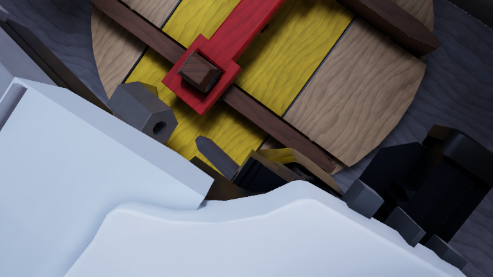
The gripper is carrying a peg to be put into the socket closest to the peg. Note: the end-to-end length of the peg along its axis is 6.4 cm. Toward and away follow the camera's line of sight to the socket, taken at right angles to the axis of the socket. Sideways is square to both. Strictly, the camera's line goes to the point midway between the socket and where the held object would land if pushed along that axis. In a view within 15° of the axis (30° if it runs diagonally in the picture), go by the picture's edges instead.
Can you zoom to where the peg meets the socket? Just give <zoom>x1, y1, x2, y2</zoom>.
<zoom>140, 60, 270, 190</zoom>
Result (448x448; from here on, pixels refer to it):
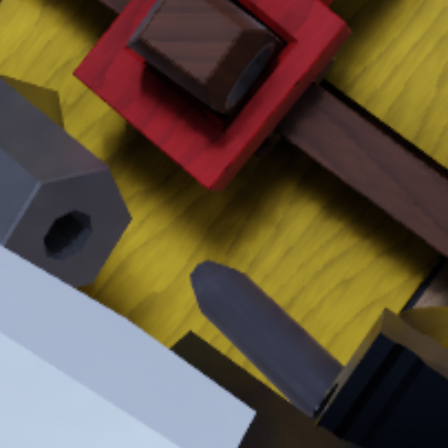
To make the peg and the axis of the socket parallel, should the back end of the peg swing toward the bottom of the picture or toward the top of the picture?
Up
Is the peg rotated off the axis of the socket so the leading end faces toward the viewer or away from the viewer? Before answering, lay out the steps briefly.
If it were straight, the peg would be seen about 52° from end-on
It's seen about 48° from end-on
Its back end leans 52 - 48 = 4° toward the viewer, so its leading end points away from the viewer
Answer: Away
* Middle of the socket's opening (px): [68, 235]
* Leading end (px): [202, 272]
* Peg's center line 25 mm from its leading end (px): [313, 379]
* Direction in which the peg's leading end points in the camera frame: [-0.60, -0.52, 0.61]
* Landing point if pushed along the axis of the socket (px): [93, 181]
